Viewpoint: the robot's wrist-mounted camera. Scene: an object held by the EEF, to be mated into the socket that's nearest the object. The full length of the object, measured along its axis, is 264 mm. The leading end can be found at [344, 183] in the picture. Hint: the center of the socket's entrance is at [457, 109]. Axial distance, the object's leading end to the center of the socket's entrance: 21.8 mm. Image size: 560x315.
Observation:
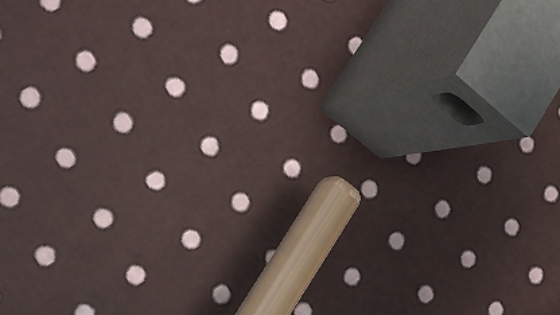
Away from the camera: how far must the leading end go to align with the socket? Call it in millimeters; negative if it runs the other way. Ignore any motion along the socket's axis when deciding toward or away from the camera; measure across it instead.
2.5

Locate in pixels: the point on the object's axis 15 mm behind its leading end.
[295, 261]

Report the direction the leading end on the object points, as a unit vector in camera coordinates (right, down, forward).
[0.51, -0.84, 0.20]

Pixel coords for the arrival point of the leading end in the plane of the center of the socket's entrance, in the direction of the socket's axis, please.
[414, 74]
